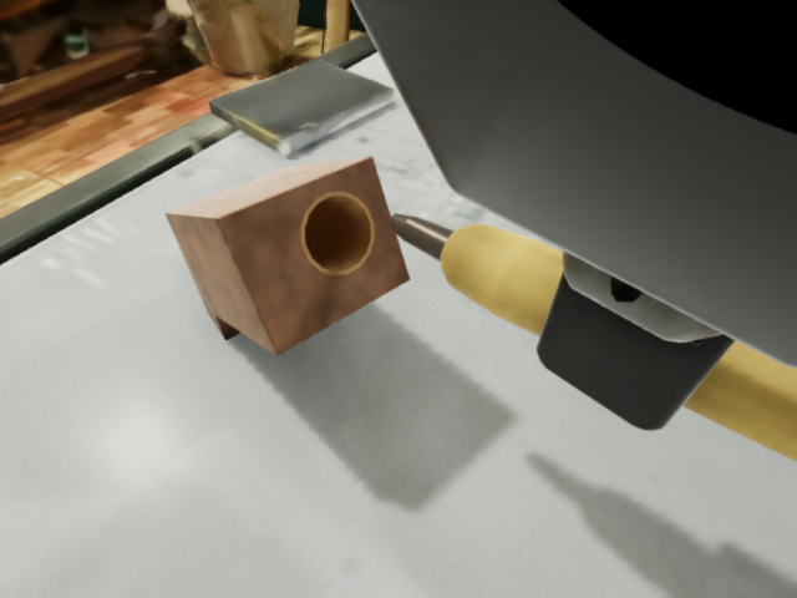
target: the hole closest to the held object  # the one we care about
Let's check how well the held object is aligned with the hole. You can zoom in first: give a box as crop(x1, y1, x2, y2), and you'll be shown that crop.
crop(210, 60, 570, 420)
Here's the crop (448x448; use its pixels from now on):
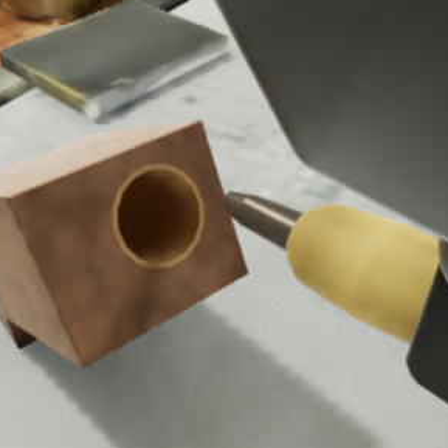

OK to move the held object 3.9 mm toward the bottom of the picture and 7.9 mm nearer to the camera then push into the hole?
Not yet. Swing the held object's rear end 17° toward the top of the picture and 18° nearer to the camera, pivoting on its leading end. Then make that move, and push it straight in.

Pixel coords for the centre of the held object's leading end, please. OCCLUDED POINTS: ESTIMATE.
(227,200)

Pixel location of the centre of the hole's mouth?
(160,216)

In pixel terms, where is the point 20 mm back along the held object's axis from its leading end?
(319,243)

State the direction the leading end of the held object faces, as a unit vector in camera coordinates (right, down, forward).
[-0.74, -0.43, 0.52]

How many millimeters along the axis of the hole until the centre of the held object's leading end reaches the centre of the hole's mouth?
9.6 mm

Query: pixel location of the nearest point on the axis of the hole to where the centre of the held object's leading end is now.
(187,220)

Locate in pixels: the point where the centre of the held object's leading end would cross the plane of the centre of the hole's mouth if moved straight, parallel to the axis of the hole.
(198,198)
